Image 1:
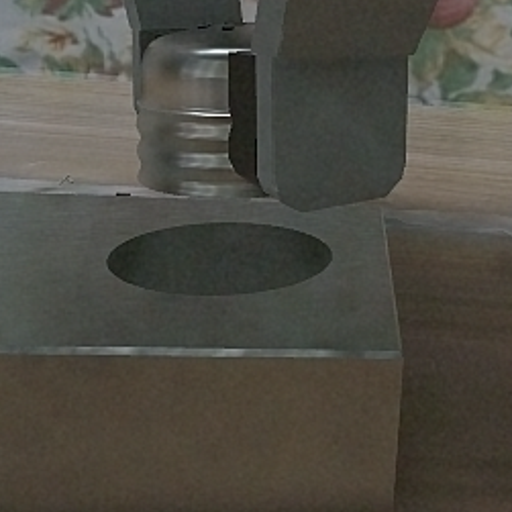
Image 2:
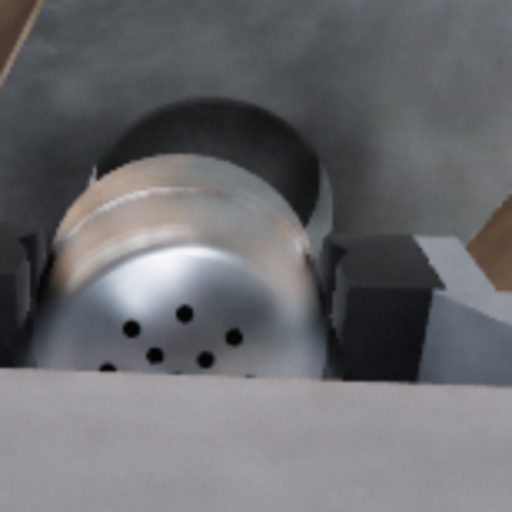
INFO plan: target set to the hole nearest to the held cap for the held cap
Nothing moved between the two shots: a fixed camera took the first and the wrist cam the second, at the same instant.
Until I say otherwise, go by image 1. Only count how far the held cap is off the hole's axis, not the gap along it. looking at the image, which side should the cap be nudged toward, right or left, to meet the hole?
left

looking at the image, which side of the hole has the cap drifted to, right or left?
right

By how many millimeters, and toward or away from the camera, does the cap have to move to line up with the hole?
2 mm away from the camera.

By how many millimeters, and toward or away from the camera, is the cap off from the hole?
2 mm toward the camera.

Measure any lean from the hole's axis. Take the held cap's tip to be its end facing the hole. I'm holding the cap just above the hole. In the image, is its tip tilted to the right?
Yes

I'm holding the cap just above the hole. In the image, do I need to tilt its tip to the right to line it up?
No

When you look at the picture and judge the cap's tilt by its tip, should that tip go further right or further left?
The tip should go further left.
